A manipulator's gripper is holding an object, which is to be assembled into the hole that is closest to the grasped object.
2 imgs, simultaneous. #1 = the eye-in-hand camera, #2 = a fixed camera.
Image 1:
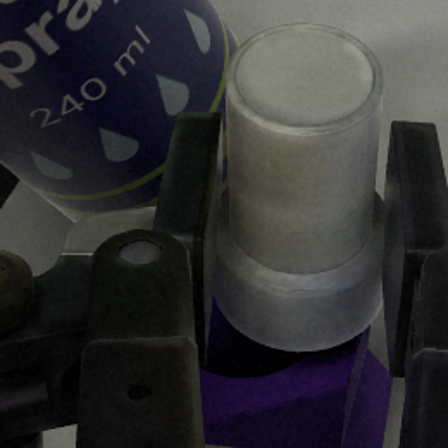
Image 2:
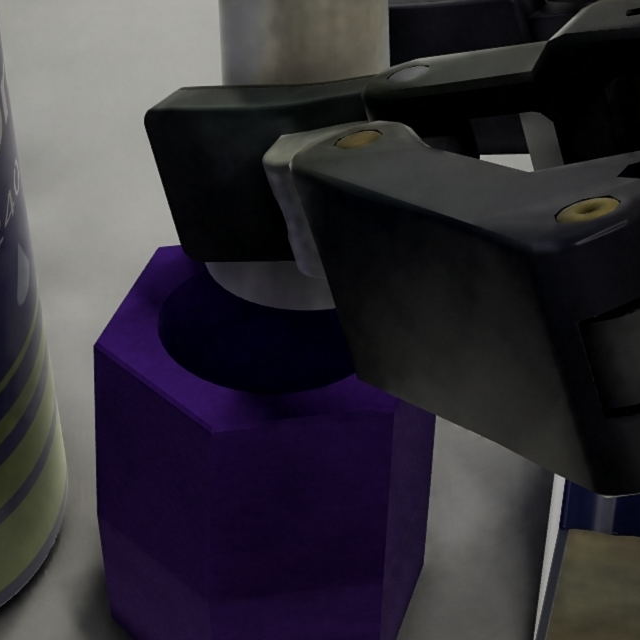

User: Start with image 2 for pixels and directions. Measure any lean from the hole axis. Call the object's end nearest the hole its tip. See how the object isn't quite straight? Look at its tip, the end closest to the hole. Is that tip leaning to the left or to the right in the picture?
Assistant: Right
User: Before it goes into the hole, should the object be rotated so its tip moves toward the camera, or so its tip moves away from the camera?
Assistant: It should be rotated so its tip moves away from the camera.
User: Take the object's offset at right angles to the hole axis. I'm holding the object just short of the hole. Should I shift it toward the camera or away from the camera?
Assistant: I should shift it toward the camera.
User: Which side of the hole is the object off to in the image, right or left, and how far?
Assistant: Right, 5.1 mm
